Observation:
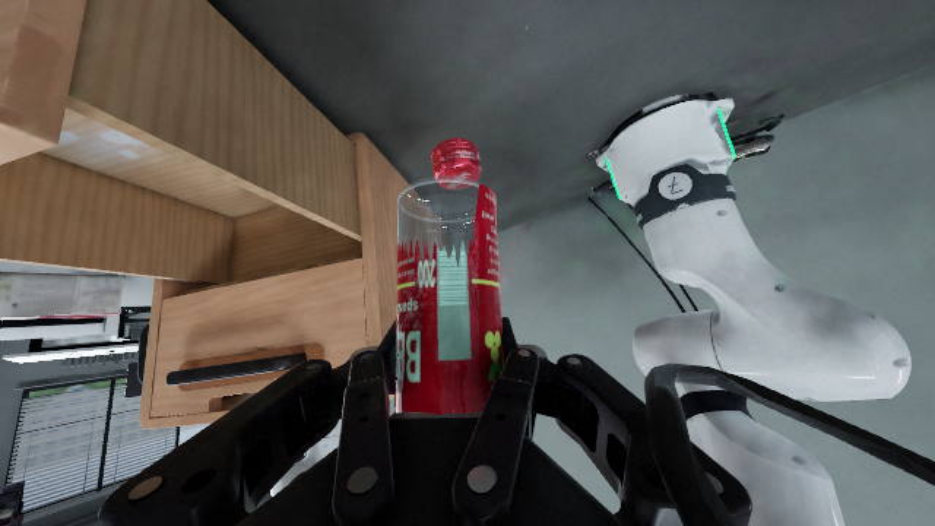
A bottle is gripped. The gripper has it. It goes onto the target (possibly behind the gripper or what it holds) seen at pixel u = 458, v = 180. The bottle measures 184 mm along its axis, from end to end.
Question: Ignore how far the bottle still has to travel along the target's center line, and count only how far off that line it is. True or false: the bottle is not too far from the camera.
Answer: True
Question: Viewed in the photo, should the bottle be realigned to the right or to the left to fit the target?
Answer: Right
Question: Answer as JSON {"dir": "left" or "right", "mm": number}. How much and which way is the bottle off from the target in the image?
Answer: {"dir": "left", "mm": 7.9}
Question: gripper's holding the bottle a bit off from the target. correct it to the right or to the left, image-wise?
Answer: to the right
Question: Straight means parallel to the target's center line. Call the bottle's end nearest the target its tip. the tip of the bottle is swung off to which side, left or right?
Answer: right
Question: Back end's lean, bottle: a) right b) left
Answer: b
